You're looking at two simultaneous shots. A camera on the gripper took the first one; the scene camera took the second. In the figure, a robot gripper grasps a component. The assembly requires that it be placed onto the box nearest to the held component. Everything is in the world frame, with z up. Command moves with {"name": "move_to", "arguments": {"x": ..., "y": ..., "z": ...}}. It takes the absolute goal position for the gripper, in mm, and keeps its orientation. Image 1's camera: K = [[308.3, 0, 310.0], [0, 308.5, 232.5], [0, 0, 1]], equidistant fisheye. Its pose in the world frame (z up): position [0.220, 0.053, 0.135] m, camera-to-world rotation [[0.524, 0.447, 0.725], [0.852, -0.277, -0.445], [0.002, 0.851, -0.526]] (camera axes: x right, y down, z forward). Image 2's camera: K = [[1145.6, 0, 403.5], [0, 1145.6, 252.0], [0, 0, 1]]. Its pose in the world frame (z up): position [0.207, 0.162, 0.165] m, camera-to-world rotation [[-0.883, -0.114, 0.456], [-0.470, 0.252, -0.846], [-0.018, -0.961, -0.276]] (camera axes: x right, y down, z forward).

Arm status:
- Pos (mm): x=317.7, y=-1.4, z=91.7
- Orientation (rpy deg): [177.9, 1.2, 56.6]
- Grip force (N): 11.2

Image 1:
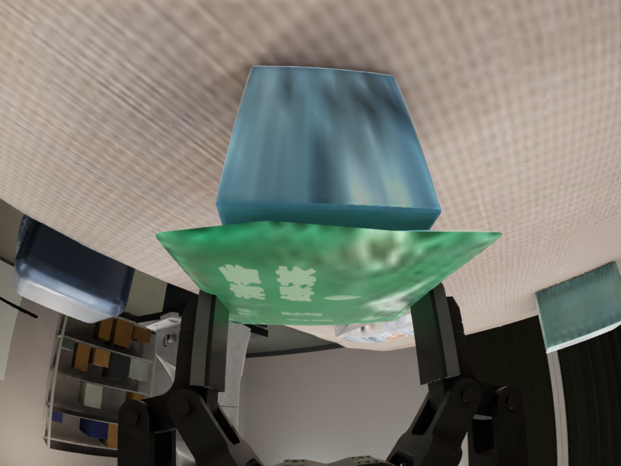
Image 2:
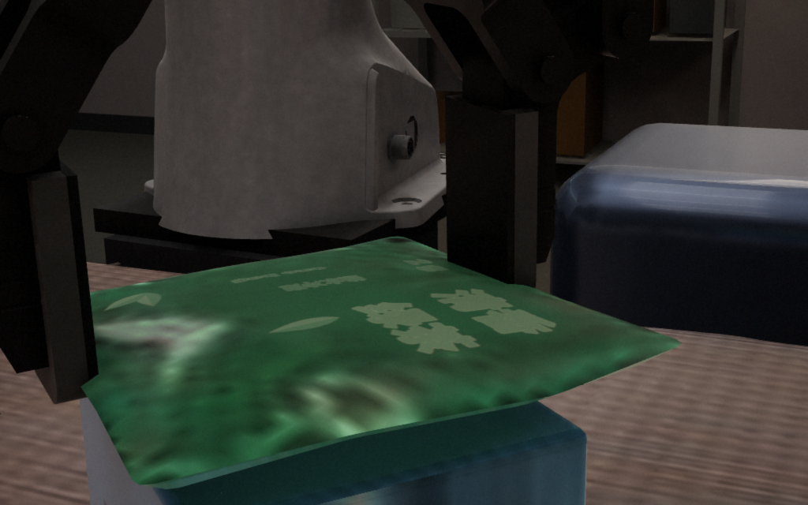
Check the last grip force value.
11.2 N
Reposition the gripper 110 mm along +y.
{"name": "move_to", "arguments": {"x": 317.7, "y": 108.6, "z": 91.7}}
